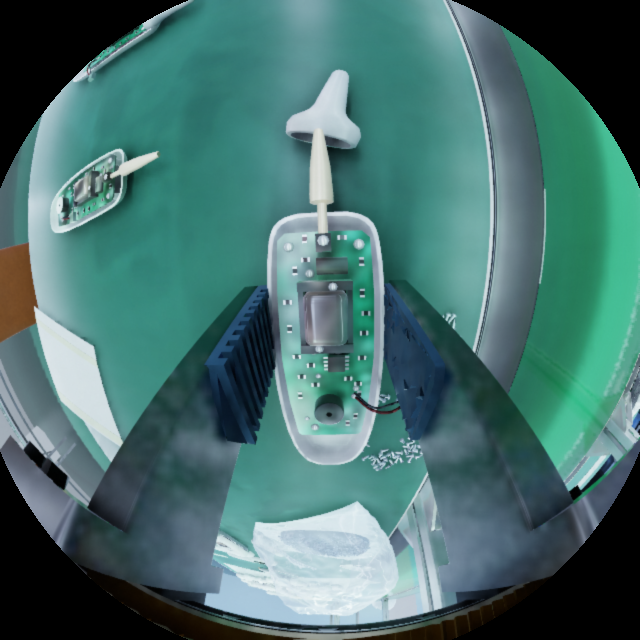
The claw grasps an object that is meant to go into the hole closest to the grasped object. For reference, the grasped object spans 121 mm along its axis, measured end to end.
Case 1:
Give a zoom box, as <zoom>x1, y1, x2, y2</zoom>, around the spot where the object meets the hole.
<zoom>210, 60, 380, 230</zoom>
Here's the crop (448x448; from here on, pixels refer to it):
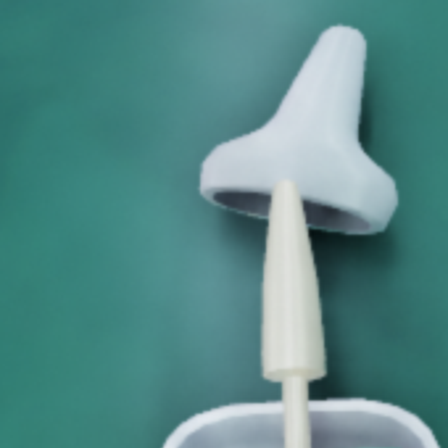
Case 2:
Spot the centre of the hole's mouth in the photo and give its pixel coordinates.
(290, 210)
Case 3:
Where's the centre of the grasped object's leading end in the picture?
(285, 185)
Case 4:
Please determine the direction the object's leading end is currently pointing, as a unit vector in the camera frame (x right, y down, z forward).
[-0.04, -0.97, -0.23]
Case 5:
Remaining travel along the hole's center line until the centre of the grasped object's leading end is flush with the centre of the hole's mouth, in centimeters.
0.25 cm
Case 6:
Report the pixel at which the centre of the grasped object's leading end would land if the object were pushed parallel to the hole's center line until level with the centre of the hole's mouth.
(290, 168)
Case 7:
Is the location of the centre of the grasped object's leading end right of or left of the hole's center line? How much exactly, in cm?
Left, 0.15 cm
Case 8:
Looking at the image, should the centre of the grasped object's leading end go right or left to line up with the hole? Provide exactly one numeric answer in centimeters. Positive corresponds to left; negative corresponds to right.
-0.15
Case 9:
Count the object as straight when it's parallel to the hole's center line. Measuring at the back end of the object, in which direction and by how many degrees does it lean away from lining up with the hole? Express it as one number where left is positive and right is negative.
-15°
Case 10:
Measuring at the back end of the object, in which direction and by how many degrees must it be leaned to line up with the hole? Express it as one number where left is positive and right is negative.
+15°
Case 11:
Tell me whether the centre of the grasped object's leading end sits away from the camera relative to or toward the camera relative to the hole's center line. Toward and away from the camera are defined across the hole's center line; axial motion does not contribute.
Toward
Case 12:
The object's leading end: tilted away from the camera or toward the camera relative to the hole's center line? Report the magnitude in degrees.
Away, 9°
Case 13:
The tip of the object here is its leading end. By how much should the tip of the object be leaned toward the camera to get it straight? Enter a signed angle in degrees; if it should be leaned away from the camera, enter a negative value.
9°
